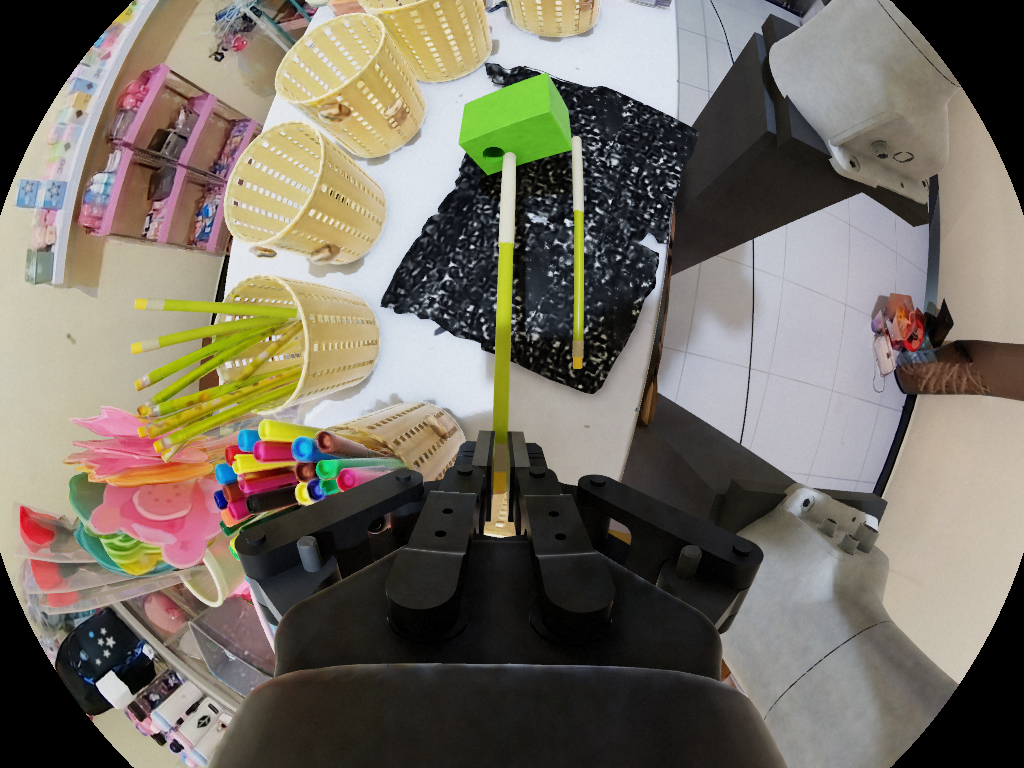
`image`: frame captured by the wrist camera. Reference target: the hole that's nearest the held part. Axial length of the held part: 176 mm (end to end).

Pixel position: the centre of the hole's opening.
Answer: [493, 154]
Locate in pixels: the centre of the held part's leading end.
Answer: [509, 155]
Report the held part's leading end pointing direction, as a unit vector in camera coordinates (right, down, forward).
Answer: [0.02, -0.98, 0.18]
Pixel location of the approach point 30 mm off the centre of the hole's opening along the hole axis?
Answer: [491, 193]
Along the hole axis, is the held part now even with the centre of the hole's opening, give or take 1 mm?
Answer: Yes
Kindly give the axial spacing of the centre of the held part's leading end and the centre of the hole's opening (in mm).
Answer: 0.5 mm
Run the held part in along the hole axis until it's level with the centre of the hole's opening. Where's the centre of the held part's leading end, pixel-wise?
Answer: [509, 154]
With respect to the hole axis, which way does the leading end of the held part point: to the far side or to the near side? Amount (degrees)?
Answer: Far side, 1 degree
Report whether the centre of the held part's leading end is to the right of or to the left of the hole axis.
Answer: Right
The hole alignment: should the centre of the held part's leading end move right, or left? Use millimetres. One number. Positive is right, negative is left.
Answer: -9.0
